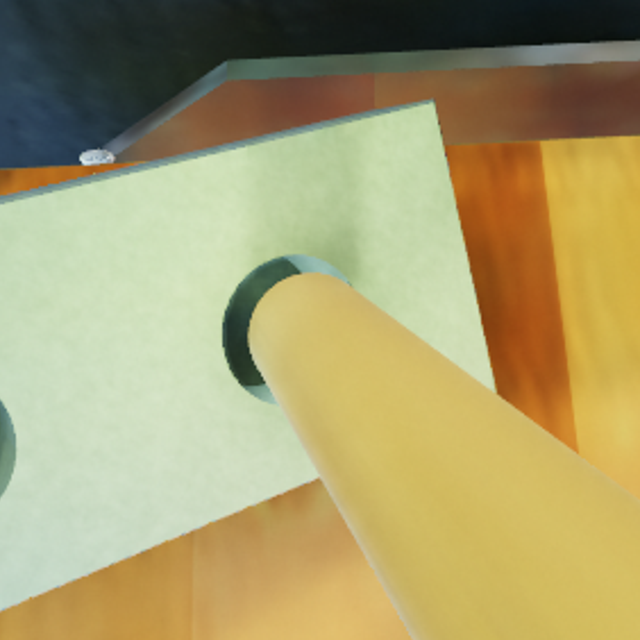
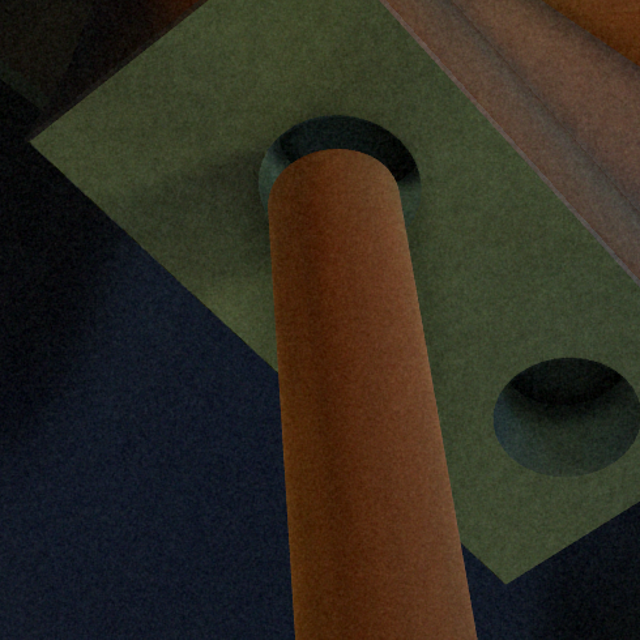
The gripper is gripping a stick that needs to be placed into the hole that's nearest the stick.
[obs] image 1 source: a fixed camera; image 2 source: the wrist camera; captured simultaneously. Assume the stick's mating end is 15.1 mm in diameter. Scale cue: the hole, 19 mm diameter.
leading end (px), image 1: (309, 332)
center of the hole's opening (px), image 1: (294, 330)
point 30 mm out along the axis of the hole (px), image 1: (409, 364)
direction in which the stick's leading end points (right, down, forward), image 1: [-0.30, -0.14, 0.94]
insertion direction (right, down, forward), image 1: [-0.49, -0.03, 0.87]
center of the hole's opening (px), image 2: (340, 187)
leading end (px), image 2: (333, 200)
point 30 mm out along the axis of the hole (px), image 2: (309, 332)
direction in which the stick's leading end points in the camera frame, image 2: [-0.21, -0.57, 0.79]
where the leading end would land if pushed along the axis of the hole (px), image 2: (337, 185)
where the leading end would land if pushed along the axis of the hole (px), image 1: (298, 329)

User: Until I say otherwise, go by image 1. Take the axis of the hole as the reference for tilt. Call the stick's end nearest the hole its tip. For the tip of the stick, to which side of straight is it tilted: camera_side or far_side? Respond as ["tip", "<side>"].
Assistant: ["tip", "far_side"]

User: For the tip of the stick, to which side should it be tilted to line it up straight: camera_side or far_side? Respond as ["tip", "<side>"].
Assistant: ["tip", "camera_side"]

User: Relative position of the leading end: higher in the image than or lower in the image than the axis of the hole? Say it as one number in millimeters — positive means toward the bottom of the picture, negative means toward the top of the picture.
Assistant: -0.3

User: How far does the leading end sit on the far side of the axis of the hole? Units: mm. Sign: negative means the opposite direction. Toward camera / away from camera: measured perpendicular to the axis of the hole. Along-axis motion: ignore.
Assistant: 0.4

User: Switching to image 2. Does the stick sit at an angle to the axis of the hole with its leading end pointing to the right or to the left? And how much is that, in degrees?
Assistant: 12° left
